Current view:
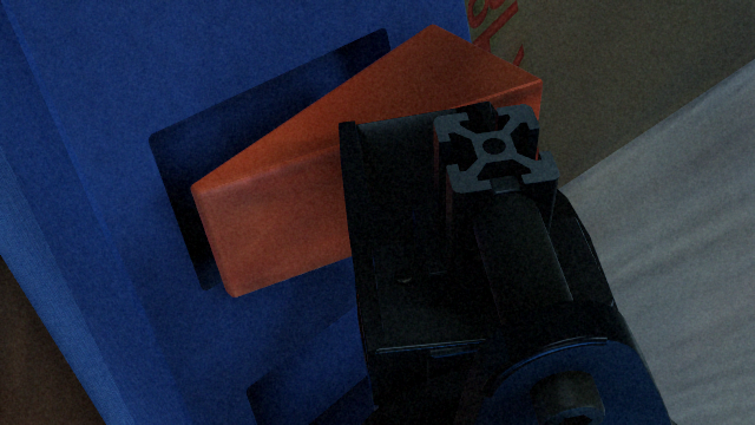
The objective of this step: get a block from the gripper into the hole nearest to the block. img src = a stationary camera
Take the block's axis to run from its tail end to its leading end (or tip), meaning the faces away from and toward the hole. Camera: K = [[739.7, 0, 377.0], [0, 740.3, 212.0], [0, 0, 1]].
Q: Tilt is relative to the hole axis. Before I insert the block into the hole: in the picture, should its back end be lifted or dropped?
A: Lifted
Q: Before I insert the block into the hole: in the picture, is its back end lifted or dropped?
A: Dropped
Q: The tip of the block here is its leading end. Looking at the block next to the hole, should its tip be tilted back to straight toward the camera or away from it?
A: Its tip should be tilted back away from the camera.
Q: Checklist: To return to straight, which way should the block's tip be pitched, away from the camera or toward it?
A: The tip should be pitched 10° away from the camera.
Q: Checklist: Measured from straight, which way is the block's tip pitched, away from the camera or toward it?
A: The tip is pitched 10° toward the camera.
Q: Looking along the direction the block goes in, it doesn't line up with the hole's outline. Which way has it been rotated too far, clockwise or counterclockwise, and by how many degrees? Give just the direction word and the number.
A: counterclockwise 10
